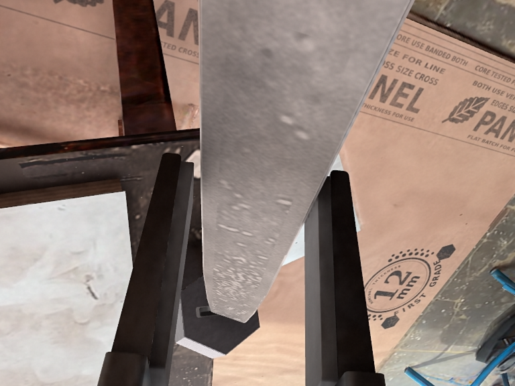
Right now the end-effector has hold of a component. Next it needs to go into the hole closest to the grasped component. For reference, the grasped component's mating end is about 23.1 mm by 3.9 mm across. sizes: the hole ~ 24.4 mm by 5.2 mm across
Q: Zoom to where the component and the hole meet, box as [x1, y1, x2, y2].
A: [170, 260, 290, 380]
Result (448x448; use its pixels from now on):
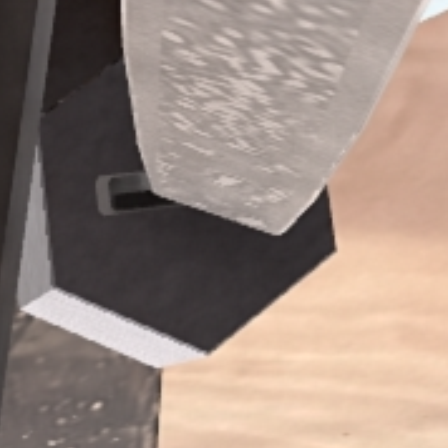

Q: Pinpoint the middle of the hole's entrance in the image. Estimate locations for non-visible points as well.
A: (187, 185)

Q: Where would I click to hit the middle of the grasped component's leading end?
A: (219, 204)

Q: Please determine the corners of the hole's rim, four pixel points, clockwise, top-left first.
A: (107, 177), (261, 159), (266, 192), (111, 212)

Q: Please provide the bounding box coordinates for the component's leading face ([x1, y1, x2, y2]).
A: [149, 171, 289, 237]

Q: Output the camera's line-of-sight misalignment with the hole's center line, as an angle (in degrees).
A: 12

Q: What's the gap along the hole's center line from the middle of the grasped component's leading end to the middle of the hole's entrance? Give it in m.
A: Hard to tell when looking along the axis: probably 0.0080 to 0.0430 m. A look from the side would settle it.

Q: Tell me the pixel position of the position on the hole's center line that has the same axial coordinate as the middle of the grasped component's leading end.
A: (227, 158)

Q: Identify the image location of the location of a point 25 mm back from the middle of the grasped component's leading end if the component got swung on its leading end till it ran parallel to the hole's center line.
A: (256, 183)

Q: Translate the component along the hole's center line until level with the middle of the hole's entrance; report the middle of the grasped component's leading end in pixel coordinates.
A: (179, 227)

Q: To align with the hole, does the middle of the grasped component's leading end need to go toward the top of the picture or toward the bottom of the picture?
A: up

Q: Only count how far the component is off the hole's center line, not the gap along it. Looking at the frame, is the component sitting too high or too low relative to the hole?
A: Too low

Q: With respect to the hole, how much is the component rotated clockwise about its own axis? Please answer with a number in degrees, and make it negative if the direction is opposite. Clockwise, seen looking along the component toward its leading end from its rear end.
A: 27

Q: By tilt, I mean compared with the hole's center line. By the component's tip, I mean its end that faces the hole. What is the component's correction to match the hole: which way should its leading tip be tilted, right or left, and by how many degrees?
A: Left, 9 degrees

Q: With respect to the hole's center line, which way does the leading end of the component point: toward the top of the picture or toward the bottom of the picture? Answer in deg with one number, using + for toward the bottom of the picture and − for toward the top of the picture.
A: 4

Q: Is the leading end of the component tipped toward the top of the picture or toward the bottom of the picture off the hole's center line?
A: down

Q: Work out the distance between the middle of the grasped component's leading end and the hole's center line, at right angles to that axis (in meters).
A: 0.0065
